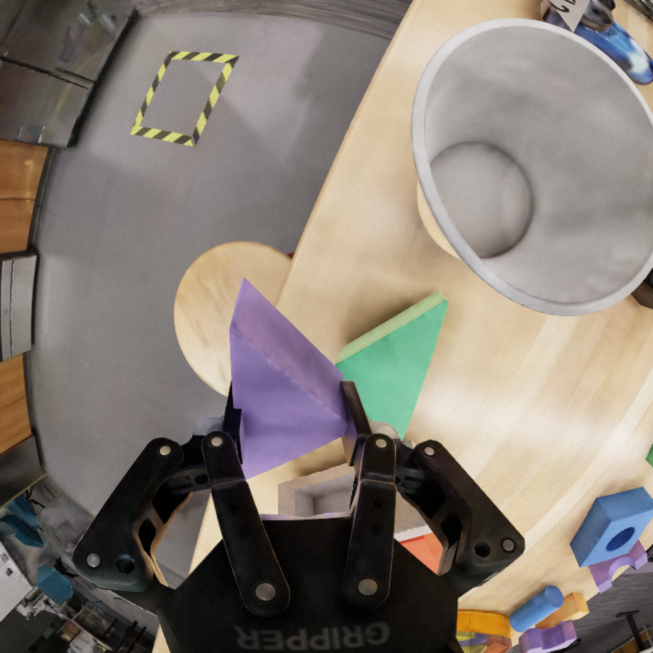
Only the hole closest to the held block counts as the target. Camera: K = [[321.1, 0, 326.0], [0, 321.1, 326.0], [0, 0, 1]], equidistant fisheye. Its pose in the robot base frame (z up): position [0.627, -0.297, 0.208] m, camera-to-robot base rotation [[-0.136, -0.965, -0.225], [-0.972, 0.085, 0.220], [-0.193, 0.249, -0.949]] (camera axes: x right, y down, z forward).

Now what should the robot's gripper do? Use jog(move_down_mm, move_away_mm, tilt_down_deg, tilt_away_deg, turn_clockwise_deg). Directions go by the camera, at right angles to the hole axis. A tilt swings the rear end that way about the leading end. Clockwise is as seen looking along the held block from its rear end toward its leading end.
jog(24.9, 0.5, 0, -5, 4)

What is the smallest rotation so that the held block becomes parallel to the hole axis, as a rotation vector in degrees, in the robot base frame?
[3, -2, -3]

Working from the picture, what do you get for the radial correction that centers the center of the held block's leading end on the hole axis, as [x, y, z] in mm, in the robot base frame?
[-15.0, 11.6, 16.2]
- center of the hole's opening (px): (339, 502)
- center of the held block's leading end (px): (291, 430)
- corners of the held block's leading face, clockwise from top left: (245, 428), (343, 373), (355, 430), (242, 482)
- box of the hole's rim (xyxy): [294, 461, 394, 537]
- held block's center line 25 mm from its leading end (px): (258, 408)
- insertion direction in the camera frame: [0.53, 0.62, 0.58]
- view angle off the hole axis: 33°
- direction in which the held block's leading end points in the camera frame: [0.59, 0.62, 0.52]
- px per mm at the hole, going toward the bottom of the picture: 1.4
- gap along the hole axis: 75.5 mm
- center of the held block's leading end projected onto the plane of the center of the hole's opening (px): (356, 472)
